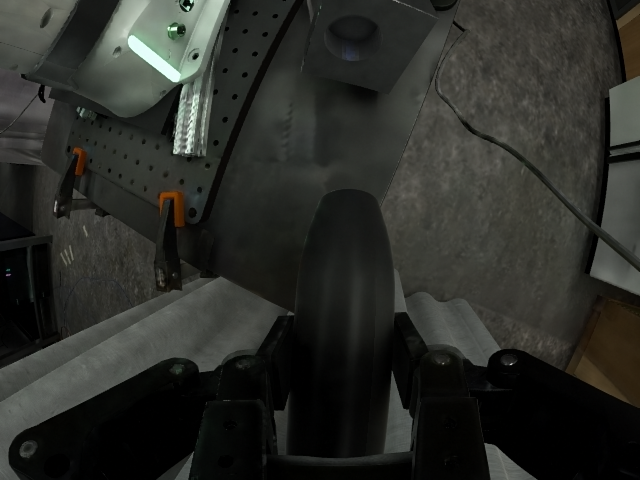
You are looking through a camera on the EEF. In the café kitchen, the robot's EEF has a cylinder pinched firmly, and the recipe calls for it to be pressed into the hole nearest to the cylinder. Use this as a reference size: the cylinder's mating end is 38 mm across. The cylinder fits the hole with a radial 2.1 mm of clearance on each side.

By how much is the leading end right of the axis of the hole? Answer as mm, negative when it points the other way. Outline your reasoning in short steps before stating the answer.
Leading end at (349, 200), hole at (353, 39)
Gap along the axis ≈ 134.8 mm
Pushed straight in, it lands at (348, 30)
Its miss has a component of 5.1 px left
Scale that way ≈ 1.41 px/mm
Offset = 5.1 / 1.41 = 3.6 mm
Answer: -3.6

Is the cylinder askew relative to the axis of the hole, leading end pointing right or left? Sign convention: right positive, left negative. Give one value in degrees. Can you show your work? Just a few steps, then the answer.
Leading end at (349, 200)
50 mm back along its center line: (344, 318)
If it were straight, that would be at (345, 318)
The difference has a component of 1.6 px left
At about 2.58 px/mm, that's 1.6 / 2.58 = 0.6 mm
Its rear end leans asin(0.6 / 50) = 1° that way, so its leading end points right
Answer: 1

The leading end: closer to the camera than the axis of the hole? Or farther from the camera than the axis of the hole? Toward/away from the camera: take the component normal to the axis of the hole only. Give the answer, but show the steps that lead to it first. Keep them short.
Leading end at (349, 200), hole at (353, 39)
Gap along the axis ≈ 134.8 mm
Pushed straight in, it lands at (348, 30)
Its miss has a component of 8.1 px closer to the camera
Scale that way ≈ 1.11 px/mm
Offset = 8.1 / 1.11 = 7.3 mm
Answer: closer

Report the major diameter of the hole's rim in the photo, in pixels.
59 px

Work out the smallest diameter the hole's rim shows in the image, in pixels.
46 px

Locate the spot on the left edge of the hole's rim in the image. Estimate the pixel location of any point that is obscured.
(323, 39)

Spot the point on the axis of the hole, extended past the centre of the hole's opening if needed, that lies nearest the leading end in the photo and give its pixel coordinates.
(357, 207)
